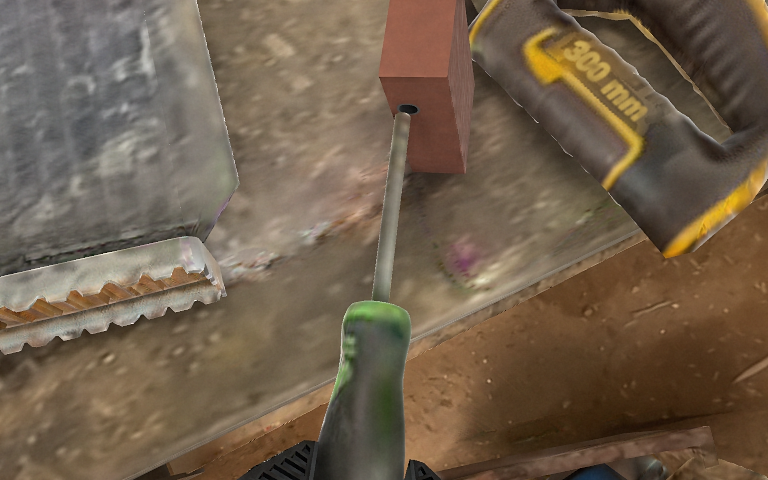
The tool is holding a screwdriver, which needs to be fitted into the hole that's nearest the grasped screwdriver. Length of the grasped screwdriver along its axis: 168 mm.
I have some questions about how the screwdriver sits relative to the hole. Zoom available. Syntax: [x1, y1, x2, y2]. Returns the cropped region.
[360, 90, 460, 190]
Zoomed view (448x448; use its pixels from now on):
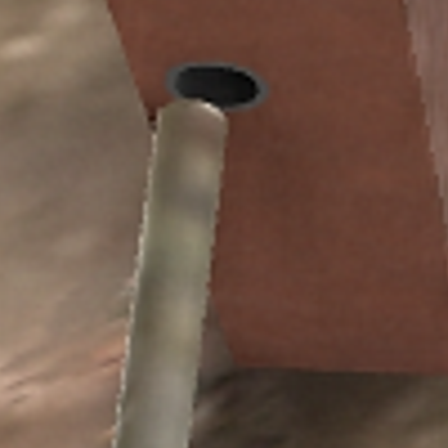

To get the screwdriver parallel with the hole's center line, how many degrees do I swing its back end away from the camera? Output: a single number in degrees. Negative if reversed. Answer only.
1

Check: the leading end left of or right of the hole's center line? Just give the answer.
left

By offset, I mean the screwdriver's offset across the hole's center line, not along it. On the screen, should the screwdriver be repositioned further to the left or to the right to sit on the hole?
It should be repositioned further to the right.

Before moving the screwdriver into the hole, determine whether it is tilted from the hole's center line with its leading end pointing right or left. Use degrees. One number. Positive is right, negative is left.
1
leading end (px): [193, 112]
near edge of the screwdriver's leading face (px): [195, 94]
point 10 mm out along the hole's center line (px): [201, 199]
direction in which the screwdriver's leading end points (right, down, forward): [0.14, -0.94, 0.32]
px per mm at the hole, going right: 12.7
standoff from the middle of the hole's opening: 2.6 mm
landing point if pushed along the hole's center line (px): [197, 83]
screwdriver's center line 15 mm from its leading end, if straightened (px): [169, 284]
